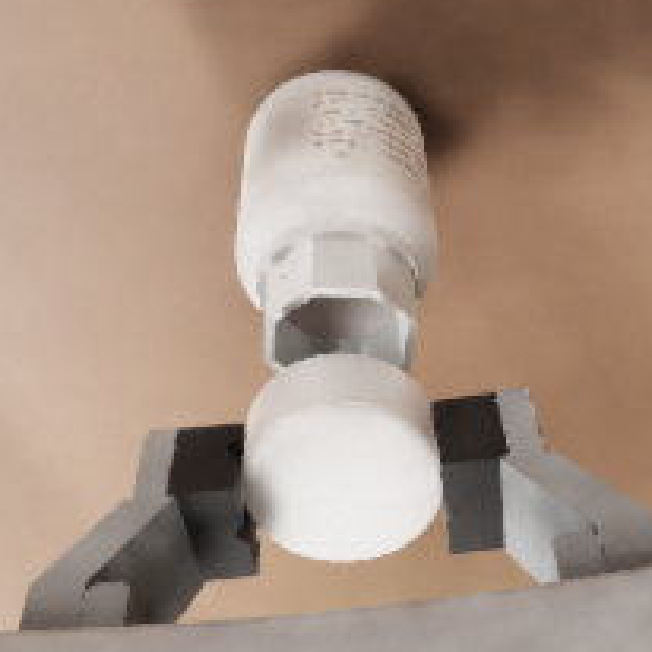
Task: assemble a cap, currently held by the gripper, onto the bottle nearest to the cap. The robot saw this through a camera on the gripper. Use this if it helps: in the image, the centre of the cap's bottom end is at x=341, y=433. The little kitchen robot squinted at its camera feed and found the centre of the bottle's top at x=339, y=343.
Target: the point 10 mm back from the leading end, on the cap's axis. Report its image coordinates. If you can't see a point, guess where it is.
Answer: x=342, y=472

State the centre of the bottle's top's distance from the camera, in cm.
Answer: 15.1 cm

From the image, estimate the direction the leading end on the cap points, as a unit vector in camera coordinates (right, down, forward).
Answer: [-0.08, -0.44, 0.90]

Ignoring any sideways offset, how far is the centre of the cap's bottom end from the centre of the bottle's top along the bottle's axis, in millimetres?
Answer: 6.5 mm

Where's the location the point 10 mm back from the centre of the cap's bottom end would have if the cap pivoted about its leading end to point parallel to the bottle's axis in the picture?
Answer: x=343, y=485

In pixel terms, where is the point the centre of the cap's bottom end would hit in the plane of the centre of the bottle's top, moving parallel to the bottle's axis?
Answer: x=340, y=401

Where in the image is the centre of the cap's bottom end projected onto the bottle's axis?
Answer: x=340, y=376

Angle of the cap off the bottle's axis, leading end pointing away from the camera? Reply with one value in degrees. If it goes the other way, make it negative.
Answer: 16

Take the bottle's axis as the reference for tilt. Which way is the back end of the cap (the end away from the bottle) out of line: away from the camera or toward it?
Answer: Toward it

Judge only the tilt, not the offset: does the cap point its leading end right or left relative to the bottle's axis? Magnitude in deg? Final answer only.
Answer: right, 1 degree

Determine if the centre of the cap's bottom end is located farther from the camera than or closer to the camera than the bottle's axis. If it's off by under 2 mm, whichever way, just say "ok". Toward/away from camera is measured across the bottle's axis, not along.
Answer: farther

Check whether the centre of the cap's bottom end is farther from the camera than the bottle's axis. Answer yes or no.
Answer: yes
